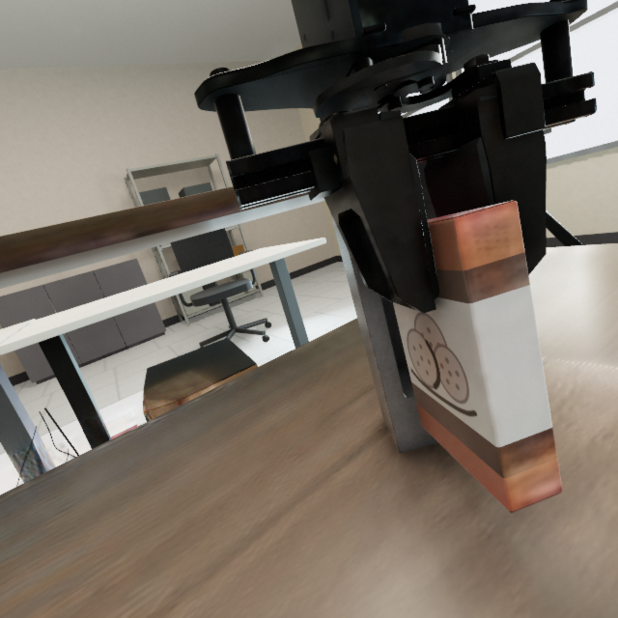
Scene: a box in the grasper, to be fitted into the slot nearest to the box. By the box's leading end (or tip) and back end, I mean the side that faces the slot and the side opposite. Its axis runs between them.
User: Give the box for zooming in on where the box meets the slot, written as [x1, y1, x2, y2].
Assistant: [238, 120, 618, 500]
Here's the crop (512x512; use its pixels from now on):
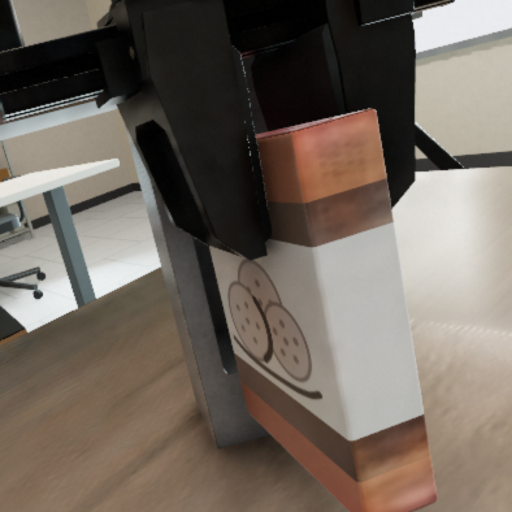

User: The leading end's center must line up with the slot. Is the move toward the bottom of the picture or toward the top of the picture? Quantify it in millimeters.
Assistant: Up, 3.2 mm

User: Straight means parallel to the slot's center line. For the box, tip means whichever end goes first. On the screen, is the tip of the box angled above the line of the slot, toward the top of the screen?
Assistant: No

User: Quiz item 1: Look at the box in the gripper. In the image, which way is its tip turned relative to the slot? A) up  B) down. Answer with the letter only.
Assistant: B

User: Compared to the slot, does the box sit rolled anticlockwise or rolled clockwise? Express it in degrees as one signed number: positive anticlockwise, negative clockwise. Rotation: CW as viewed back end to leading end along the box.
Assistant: -1

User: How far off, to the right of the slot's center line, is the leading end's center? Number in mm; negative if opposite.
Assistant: 0.9

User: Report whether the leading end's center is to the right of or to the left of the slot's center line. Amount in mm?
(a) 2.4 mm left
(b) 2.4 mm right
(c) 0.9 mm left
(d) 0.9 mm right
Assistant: d

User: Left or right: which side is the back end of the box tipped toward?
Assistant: Right

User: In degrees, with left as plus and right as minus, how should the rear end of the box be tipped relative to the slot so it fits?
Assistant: +7°
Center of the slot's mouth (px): x=226, y=258
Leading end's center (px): x=245, y=283
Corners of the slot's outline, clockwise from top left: x=169, y=138, x=227, y=121, x=275, y=361, x=224, y=375
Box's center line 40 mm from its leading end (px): x=346, y=325
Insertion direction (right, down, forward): [-0.04, -0.25, 0.97]
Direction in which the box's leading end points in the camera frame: [-0.16, -0.14, 0.98]
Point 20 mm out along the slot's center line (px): x=250, y=278
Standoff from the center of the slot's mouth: 14.4 mm
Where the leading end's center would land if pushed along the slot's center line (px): x=228, y=268
